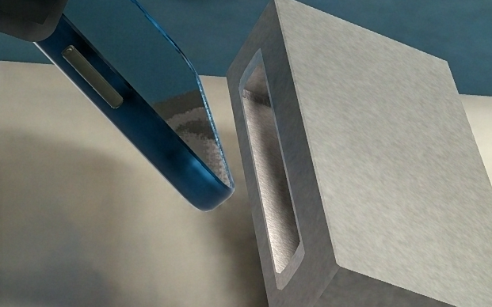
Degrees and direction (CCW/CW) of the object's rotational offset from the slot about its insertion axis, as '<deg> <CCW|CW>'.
8 CCW
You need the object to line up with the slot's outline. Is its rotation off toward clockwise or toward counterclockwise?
It's off toward counterclockwise.
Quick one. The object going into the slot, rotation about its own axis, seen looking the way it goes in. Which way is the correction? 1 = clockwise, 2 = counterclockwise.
1
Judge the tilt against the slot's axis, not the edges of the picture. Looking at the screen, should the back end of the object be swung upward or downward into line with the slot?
downward
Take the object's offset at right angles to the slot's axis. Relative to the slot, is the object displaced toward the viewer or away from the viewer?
Away from the viewer
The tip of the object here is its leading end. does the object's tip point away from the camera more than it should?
yes
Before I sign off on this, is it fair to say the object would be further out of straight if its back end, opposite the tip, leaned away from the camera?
No
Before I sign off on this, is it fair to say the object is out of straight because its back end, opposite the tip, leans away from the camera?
No
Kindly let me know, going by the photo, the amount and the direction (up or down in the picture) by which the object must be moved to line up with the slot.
Up, 0.7 mm
